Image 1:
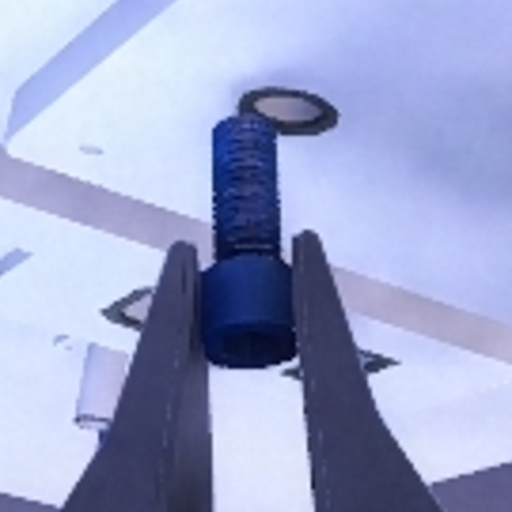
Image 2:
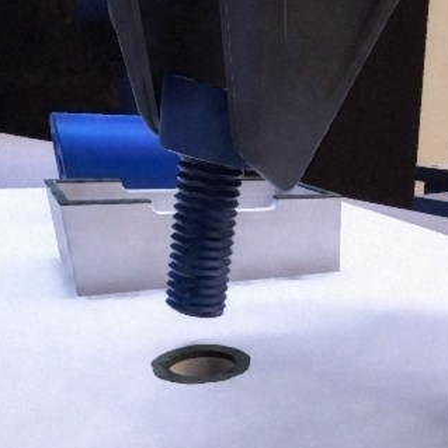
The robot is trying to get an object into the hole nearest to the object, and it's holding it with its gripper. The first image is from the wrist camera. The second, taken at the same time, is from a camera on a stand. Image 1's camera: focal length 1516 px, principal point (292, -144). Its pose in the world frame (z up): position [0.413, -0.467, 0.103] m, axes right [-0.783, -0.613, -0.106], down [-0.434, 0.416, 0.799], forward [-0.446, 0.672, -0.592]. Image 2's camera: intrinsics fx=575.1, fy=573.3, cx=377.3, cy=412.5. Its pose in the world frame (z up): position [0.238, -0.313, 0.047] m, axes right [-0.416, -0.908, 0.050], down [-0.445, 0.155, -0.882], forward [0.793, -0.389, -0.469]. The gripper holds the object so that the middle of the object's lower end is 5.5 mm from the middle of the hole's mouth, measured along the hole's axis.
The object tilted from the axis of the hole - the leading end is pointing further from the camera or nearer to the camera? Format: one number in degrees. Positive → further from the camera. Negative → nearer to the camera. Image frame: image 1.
7.0
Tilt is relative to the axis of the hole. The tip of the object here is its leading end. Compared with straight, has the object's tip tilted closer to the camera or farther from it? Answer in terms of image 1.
Farther from the camera.
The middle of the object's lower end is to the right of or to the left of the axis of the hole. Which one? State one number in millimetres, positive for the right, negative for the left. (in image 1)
-5
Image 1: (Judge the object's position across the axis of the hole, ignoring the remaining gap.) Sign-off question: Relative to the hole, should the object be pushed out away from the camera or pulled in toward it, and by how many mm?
Out away from the camera, 4 mm
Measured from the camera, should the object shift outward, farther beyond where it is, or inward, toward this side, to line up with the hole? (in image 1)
Outward
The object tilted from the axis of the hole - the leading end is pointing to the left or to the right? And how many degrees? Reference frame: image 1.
8.5° left
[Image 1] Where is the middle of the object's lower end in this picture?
(243, 131)
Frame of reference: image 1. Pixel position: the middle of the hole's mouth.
(287, 112)
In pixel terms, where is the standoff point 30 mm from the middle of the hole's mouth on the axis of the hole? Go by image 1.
(259, 344)
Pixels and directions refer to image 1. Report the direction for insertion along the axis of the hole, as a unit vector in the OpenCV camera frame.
[0.11, -0.80, 0.59]
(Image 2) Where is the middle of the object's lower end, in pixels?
(195, 308)
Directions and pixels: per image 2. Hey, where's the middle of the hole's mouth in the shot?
(202, 362)
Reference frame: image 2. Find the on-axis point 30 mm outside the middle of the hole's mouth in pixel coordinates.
(177, 114)
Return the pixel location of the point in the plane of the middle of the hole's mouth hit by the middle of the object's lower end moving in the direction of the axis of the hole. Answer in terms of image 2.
(199, 344)
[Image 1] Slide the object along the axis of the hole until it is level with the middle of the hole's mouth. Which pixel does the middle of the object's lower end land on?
(249, 92)
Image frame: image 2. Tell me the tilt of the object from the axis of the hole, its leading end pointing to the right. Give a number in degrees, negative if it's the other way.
-10.9
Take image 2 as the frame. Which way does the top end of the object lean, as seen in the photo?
Right
